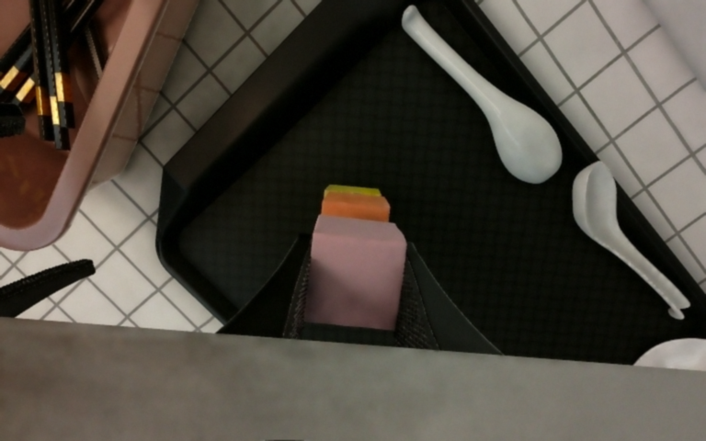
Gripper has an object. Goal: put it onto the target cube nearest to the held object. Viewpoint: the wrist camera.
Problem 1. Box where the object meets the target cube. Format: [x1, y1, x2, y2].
[280, 150, 440, 310]
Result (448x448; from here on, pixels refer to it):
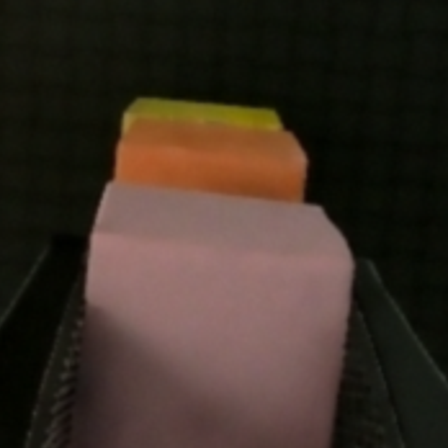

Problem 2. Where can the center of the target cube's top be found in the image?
[203, 242]

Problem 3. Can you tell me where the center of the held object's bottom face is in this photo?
[201, 295]

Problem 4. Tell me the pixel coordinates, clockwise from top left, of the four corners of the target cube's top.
[116, 140], [308, 157], [287, 341], [102, 324]

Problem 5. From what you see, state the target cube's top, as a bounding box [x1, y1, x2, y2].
[102, 140, 308, 341]

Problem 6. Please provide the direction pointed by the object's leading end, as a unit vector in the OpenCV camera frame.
[-0.04, -0.20, 0.98]

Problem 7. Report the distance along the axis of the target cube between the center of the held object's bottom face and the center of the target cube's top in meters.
Can't tell exactly from nearly end-on: roughly 0.011 to 0.030 m. A look from the side would settle it.

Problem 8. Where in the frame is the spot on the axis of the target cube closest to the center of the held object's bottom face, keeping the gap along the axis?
[200, 278]

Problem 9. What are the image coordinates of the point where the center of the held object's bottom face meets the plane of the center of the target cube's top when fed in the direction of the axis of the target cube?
[204, 257]

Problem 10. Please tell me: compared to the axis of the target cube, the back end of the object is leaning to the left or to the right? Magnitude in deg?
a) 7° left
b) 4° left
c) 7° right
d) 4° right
d

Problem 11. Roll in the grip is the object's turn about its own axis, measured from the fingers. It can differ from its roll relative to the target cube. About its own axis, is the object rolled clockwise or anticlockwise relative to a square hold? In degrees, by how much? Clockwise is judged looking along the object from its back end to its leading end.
clockwise, 1°

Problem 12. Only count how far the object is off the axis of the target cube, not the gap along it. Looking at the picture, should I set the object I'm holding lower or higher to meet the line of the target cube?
higher

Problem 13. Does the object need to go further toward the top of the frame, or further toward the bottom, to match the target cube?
Further toward the top

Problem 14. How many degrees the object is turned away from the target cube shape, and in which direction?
2° clockwise

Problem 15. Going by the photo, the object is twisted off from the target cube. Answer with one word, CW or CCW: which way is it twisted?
CW
